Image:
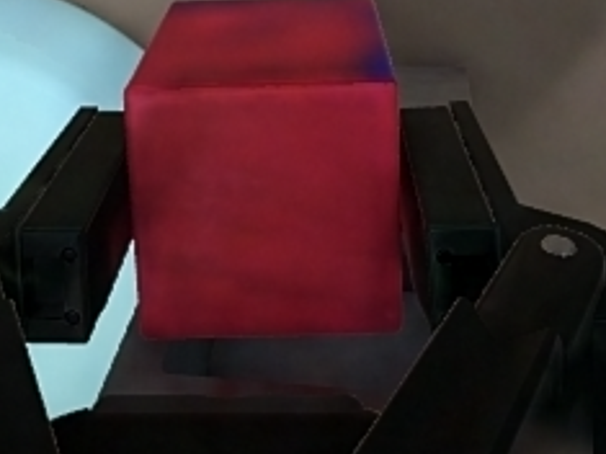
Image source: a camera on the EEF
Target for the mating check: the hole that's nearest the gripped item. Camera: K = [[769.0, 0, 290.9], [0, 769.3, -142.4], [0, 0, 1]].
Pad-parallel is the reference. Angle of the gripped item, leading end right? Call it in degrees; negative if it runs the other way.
0

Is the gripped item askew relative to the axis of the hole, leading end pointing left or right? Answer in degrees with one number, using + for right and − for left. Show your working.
Leading end at [276, 253]
30 mm back along its center line: [270, 122]
If it were straight, that would be at [267, 129]
The difference has a component of 3.1 px right
At about 4.77 px/mm, that's 3.1 / 4.77 = 0.6 mm
Its tail end leans asin(0.6 / 30) = 1° that way, so its leading end points left
Final answer: -1

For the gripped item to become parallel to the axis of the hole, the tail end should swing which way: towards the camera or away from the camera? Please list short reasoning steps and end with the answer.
If it were straight, the gripped item would be seen about 50° from end-on
It's seen about 55° from end-on
Its tail end leans 55 - 50 = 5° away from the camera, so its leading end points towards the camera
Final answer: Towards

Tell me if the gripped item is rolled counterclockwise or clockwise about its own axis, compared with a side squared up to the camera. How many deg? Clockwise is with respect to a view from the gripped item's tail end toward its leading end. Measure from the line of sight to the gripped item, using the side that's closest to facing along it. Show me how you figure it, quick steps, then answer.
Across its leading end, its midline runs from [163, 256] to [389, 250]
Square to the camera, that would run from [162, 260] to [388, 245]
So it's rolled about 4° clockwise
Final answer: Clockwise, 4°

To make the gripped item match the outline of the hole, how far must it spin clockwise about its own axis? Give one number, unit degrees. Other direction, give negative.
7

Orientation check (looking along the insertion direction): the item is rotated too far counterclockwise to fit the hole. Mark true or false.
True

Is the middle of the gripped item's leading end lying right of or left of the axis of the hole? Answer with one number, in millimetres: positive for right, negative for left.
-7.8

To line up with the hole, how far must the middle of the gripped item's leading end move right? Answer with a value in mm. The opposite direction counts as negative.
7.8
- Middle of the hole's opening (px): [313, 273]
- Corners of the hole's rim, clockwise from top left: [223, 188], [432, 197], [442, 396], [158, 373]
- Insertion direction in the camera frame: [0.06, 0.97, 0.22]
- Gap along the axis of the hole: 5.2 mm
